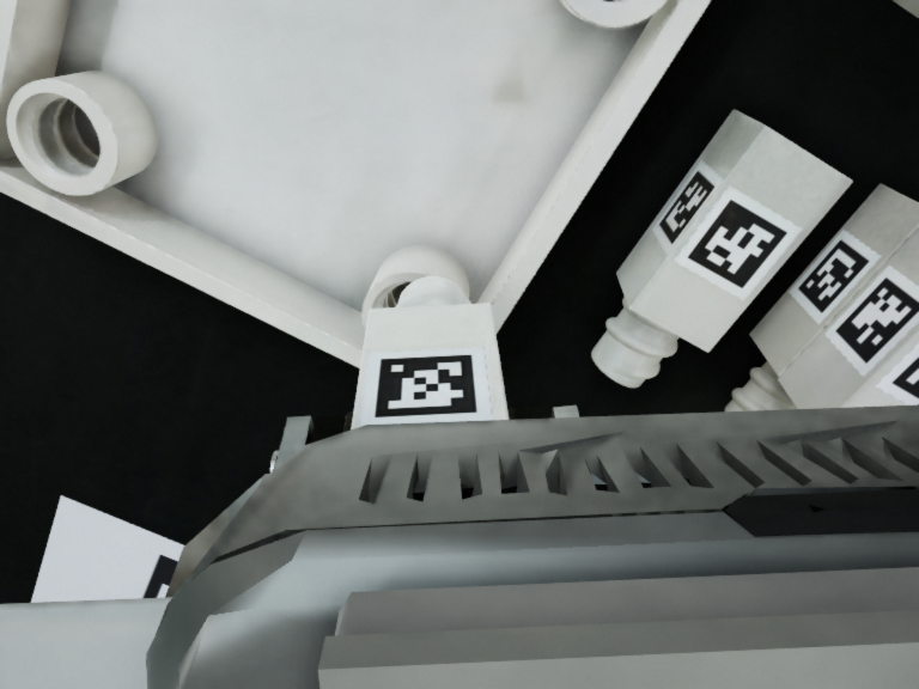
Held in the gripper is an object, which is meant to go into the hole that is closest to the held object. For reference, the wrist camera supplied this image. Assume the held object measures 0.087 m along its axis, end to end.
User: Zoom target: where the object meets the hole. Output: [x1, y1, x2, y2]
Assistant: [270, 190, 570, 490]
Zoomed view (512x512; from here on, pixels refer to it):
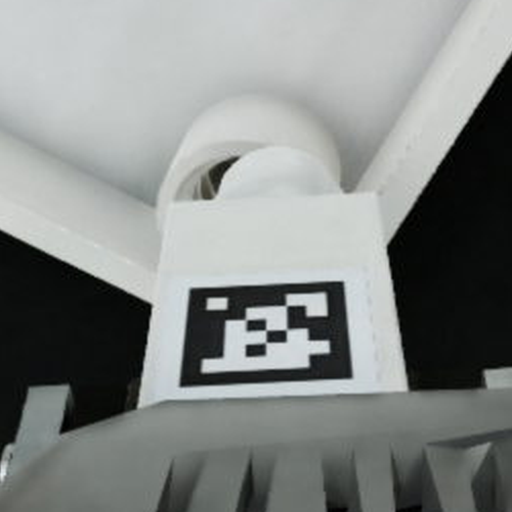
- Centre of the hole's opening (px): [239, 216]
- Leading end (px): [278, 196]
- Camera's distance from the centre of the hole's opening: 21.0 cm
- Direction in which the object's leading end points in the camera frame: [-0.04, -0.55, 0.83]
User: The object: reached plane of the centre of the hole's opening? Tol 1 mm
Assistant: No
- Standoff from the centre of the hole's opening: 12 mm
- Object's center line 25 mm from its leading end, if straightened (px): [259, 265]
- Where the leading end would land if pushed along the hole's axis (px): [285, 168]
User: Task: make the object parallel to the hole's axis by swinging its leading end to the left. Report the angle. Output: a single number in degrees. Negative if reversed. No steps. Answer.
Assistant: -8
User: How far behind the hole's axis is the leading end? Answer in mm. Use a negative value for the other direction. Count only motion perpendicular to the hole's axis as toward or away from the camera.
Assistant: -12
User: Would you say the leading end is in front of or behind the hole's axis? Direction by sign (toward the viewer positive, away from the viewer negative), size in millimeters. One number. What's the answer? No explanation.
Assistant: 12
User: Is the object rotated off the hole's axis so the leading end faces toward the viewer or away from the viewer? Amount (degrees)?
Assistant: 4 degrees toward
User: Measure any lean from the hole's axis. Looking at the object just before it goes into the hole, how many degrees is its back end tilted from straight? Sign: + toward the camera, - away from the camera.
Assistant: -4°
